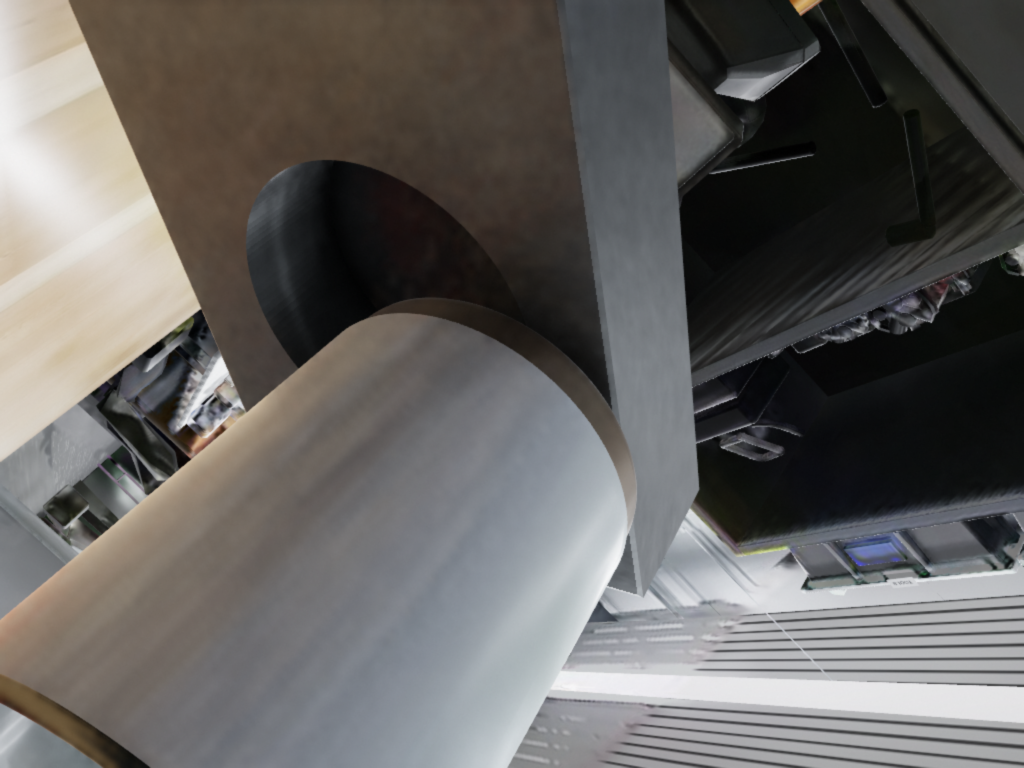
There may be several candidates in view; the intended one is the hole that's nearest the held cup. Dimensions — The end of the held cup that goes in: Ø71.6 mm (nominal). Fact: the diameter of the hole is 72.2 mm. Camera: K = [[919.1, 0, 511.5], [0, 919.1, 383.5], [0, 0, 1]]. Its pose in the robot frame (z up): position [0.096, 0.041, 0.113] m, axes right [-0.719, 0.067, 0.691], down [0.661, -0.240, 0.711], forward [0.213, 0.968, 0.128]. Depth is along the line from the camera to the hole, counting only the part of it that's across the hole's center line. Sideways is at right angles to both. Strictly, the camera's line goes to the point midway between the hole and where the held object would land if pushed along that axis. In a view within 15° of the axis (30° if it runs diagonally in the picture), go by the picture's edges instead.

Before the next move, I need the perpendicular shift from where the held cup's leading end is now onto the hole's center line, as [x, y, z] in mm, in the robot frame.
[4.6, 3.3, -31.9]
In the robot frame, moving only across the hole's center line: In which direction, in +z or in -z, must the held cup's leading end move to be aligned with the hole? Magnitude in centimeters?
3.19 cm -z
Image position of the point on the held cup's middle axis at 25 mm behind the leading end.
(421, 519)
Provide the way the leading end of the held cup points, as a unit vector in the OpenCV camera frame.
[0.47, -0.56, 0.69]
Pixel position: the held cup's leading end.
(487, 439)
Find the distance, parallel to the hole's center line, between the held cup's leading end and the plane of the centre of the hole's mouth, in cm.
0.67 cm
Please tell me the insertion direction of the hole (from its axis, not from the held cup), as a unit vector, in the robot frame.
[-0.58, 0.81, 0.00]
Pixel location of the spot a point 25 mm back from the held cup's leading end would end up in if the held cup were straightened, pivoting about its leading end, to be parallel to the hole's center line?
(421, 522)
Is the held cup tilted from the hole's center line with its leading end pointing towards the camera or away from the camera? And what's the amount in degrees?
2° away
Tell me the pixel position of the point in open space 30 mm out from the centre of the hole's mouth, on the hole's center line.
(292, 407)
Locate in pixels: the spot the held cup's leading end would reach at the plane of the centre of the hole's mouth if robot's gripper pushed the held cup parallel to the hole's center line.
(503, 419)
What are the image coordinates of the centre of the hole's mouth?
(383, 322)
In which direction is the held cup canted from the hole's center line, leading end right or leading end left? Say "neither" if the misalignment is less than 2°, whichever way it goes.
neither
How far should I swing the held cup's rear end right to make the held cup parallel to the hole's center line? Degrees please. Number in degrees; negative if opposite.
1
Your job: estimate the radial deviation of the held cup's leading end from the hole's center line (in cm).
3.24
